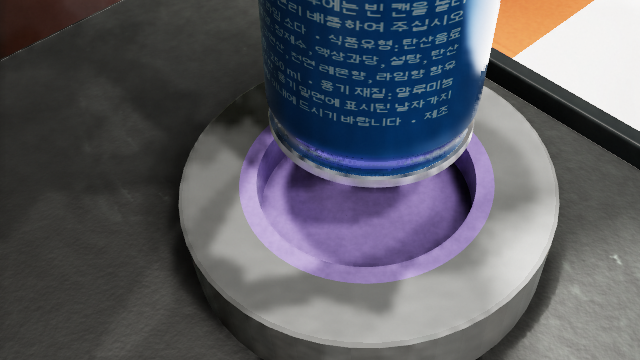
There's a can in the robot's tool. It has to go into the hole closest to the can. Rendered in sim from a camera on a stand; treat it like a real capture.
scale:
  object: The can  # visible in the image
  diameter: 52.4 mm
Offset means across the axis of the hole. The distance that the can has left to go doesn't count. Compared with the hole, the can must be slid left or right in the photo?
Left
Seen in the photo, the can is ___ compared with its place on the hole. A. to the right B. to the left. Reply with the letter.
A
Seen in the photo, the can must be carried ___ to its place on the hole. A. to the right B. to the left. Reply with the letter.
B
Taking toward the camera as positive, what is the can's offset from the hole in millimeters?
-9 mm
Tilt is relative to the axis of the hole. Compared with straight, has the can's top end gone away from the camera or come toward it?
Away
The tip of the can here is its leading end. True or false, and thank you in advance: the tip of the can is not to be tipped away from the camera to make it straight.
False
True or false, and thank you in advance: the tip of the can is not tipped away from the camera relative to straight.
True
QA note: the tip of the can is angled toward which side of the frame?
Left
